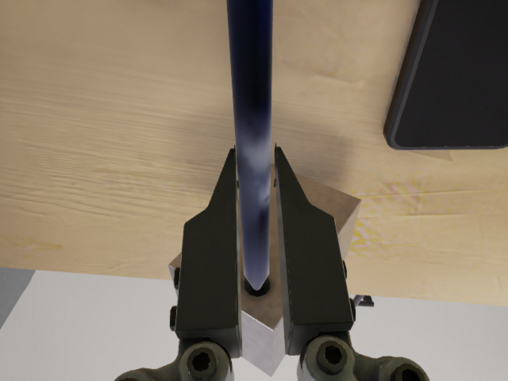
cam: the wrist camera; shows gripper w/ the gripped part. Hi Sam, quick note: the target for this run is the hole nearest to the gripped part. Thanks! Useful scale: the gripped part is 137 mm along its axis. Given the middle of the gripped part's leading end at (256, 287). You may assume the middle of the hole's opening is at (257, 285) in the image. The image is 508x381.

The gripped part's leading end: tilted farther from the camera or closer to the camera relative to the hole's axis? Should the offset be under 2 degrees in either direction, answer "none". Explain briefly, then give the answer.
Leading end at (256, 287)
50 mm back along its center line: (254, 209)
If it were straight, that would be at (255, 209)
The difference has a component of 0.6 px farther from the camera
At about 2.01 px/mm, that's 0.6 / 2.01 = 0.3 mm
Its tail end leans asin(0.3 / 50) = 0° that way
=> none

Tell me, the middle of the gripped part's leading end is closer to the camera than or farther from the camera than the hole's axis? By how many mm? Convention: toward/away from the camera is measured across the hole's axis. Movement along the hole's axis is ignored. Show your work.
Leading end at (256, 287), hole at (257, 285)
Gap along the axis ≈ 6.7 mm
Pushed straight in, it lands at (257, 295)
Its miss has a component of 10.3 px closer to the camera
Scale that way ≈ 1.88 px/mm
Offset = 10.3 / 1.88 = 5.5 mm
=> closer, 5.5 mm

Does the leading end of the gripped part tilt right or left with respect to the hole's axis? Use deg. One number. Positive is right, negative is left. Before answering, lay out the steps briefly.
Leading end at (256, 287)
50 mm back along its center line: (254, 209)
If it were straight, that would be at (255, 209)
The difference has a component of 0.4 px left
At about 2.79 px/mm, that's 0.4 / 2.79 = 0.1 mm
Its tail end leans asin(0.1 / 50) = 0° that way
=> 0

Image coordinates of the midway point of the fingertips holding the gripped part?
(253, 149)

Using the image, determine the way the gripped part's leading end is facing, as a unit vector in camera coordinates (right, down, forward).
[0.02, 0.73, 0.68]

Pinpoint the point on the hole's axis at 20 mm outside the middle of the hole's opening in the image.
(256, 259)
